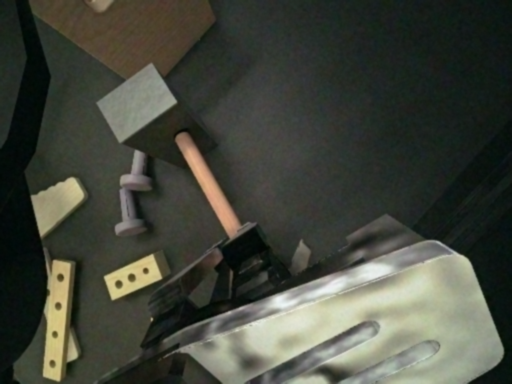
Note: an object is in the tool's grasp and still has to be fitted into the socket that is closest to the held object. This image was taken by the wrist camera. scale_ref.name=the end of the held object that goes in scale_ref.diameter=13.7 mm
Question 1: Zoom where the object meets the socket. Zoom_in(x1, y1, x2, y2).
zoom_in(150, 120, 250, 220)
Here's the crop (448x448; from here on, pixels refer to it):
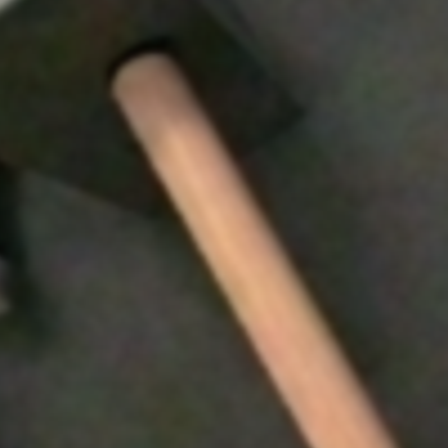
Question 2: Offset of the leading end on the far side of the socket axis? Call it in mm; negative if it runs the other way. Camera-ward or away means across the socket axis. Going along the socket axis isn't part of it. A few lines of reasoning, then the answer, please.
Leading end at (143, 73), socket at (147, 66)
Gap along the axis ≈ 2.0 mm
Pushed straight in, it lands at (138, 65)
Its miss has a component of 5.8 px toward the camera
Scale that way ≈ 2.76 px/mm
Offset = 5.8 / 2.76 = 2.1 mm
Answer: -2.1
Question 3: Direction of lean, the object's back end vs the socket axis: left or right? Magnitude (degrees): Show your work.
Leading end at (143, 73)
50 mm back along its center line: (263, 284)
If it were straight, that would be at (275, 281)
The difference has a component of 11.2 px left
At about 5.38 px/mm, that's 11.2 / 5.38 = 2.1 mm
Its back end leans asin(2.1 / 50) = 2° that way, so its leading end points right
Answer: Left, 2 degrees
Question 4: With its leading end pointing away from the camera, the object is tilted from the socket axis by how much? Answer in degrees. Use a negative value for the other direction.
3
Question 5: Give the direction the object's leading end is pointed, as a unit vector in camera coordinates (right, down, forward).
[-0.51, -0.84, 0.18]
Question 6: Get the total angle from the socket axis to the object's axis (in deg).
3 degrees
